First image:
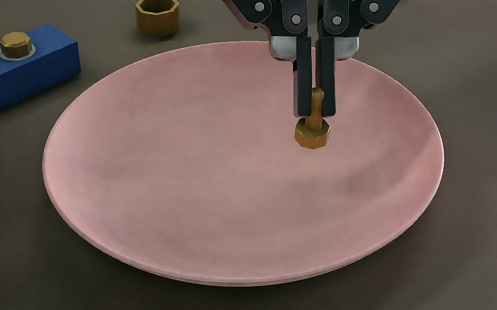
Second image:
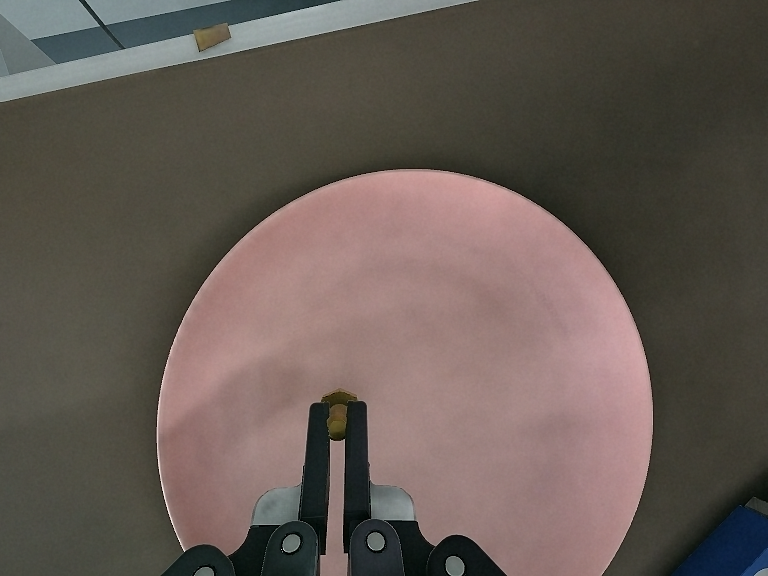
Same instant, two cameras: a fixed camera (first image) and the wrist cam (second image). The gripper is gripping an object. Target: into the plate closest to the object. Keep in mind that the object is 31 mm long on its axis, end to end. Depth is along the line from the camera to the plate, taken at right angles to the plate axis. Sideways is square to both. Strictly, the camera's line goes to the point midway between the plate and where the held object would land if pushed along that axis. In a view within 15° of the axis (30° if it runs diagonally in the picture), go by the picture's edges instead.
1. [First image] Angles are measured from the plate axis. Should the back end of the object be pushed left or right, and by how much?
Left, 3°

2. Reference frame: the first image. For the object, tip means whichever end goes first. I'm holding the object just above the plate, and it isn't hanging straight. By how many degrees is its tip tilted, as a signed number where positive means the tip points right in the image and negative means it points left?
-3°

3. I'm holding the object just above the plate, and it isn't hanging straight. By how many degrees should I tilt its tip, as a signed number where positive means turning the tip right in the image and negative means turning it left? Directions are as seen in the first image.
3°

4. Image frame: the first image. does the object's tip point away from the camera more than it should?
yes

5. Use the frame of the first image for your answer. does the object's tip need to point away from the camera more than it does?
no

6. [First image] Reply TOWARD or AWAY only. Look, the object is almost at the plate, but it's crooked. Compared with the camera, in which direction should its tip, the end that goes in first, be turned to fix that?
TOWARD

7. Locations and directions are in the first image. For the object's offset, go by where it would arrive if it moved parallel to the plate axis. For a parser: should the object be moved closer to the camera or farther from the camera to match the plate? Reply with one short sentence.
It should be moved farther from the camera.

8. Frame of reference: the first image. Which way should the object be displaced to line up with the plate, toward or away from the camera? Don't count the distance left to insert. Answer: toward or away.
away

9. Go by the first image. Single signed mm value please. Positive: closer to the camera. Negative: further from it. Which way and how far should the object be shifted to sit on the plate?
-1.0

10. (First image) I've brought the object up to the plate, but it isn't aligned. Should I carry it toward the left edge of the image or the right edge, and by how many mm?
The left edge, 34.6 mm
